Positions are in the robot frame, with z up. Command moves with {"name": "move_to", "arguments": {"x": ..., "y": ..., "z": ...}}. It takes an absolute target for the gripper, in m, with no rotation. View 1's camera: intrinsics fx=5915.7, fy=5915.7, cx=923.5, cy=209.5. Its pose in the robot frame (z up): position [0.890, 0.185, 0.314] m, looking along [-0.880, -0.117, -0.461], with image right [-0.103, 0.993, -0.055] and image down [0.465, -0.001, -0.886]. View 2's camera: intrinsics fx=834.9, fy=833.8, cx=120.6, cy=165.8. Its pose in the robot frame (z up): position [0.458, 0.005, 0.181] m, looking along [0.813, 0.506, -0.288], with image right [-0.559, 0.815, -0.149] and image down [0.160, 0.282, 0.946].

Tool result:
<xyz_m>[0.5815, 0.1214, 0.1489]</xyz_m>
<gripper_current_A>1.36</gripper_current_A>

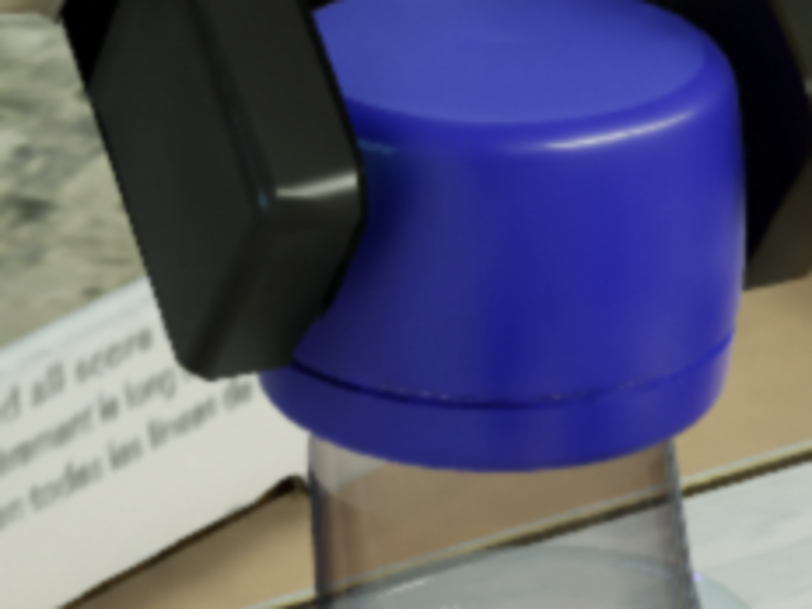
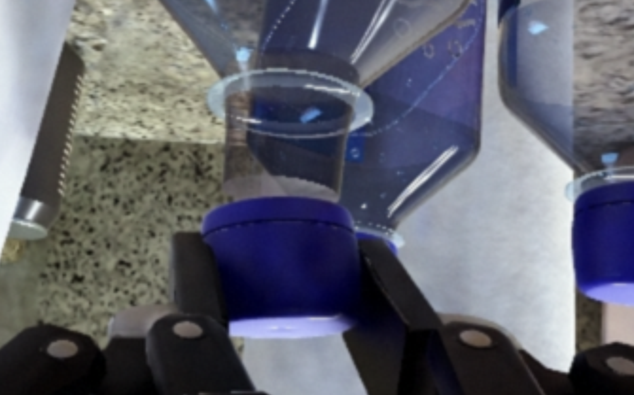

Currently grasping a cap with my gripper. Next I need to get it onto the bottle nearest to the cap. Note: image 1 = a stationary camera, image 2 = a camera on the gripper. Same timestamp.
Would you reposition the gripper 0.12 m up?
{"name": "move_to", "arguments": {"x": 0.5815, "y": 0.1214, "z": 0.2689}}

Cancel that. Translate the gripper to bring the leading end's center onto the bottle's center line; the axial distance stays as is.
{"name": "move_to", "arguments": {"x": 0.5801, "y": 0.1206, "z": 0.1489}}

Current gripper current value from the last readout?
1.36 A
